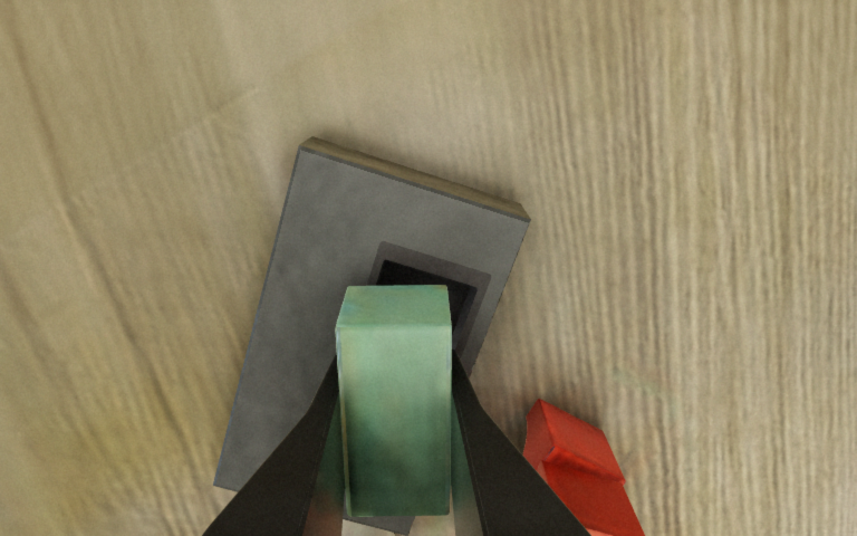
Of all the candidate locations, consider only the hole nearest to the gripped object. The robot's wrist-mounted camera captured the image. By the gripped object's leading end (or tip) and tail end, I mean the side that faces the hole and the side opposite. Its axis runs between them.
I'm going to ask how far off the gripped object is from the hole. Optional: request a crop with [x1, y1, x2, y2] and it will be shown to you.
[280, 190, 600, 510]
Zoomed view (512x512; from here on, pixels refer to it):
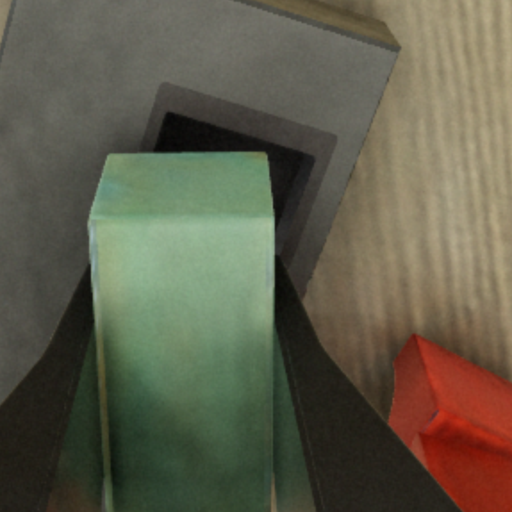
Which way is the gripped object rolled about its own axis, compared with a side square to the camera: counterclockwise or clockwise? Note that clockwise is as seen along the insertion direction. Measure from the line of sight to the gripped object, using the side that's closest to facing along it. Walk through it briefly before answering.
Across its leading end, its midline runs from (115,296) to (266,294)
Square to the camera, that would run from (114,290) to (266,300)
So it's rolled about 5° counterclockwise
Final answer: counterclockwise
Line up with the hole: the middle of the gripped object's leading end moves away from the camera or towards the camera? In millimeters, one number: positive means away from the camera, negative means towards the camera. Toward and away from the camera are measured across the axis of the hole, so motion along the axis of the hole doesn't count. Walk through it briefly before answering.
Leading end at (191,295), hole at (195,269)
Gap along the axis ≈ 9.0 mm
Pushed straight in, it lands at (192,274)
Its miss has a component of 5.0 px away from the camera
Scale that way ≈ 4.39 px/mm
Offset = 5.0 / 4.39 = 1.1 mm
Final answer: -1.1
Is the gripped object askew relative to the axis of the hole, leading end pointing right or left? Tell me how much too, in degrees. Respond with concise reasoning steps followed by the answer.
Leading end at (191,295)
20 mm back along its center line: (187,352)
If it were straight, that would be at (186,351)
The difference has a component of 1.0 px right
At about 5.67 px/mm, that's 1.0 / 5.67 = 0.2 mm
Its tail end leans asin(0.2 / 20) = 1° that way, so its leading end points left
Final answer: 1 deg left
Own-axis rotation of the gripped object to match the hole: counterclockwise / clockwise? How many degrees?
18 deg clockwise
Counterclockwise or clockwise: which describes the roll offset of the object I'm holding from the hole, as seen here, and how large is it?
Counterclockwise, 18°.
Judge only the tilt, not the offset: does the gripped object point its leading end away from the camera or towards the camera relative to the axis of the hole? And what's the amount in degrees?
1 deg towards
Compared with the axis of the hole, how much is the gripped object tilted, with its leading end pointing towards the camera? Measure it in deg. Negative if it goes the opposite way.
1
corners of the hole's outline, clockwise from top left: (166,110), (317,156), (221,411), (82,373)
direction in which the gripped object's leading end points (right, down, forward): [-0.01, -0.33, 0.94]
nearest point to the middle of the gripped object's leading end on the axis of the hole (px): (193,290)
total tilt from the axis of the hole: 1 deg
